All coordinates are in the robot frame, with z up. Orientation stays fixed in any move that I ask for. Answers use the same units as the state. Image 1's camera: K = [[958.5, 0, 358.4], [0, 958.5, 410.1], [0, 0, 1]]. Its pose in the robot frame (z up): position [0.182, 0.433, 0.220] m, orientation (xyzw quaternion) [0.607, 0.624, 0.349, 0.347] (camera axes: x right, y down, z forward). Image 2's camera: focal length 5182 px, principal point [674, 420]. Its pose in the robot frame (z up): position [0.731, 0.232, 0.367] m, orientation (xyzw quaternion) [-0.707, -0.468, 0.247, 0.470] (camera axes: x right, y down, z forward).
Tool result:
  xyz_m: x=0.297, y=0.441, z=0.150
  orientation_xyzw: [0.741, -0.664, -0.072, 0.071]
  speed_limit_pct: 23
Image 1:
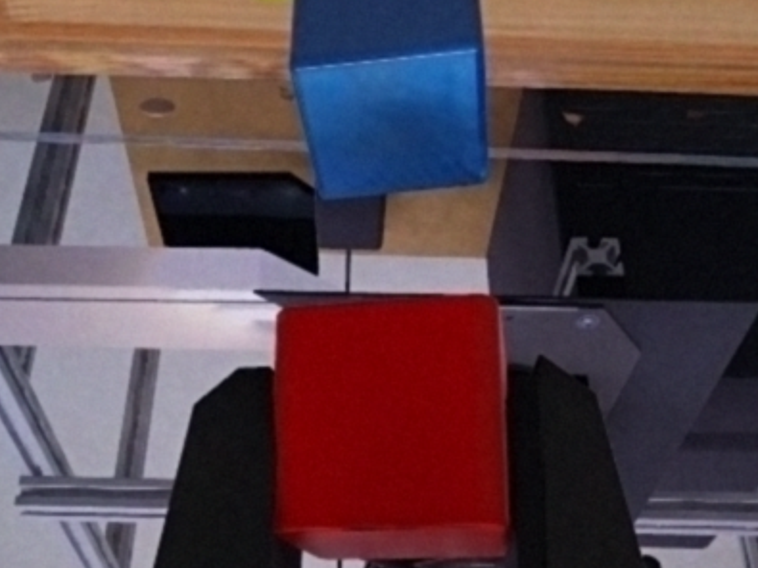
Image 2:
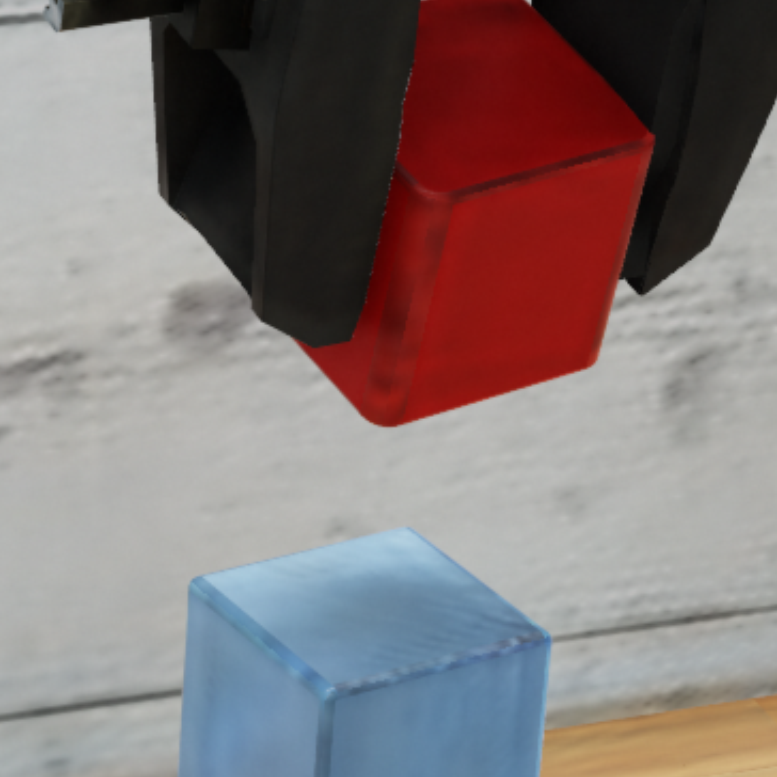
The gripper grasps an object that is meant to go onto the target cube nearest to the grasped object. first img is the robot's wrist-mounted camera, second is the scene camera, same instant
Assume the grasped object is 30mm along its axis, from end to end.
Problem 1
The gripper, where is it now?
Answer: x=0.297, y=0.441, z=0.150
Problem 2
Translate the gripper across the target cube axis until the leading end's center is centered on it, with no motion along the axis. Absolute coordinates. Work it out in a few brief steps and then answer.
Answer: Now at x=0.297, y=0.441, z=0.150
Move by x=-0.005, y=0.000, z=0.000
x: 0.297 - 0.005 = 0.292
y: 0.441 + 0.000 = 0.441
z: 0.150 + 0.000 = 0.150
Answer: x=0.292, y=0.441, z=0.150
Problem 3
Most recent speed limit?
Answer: 23%
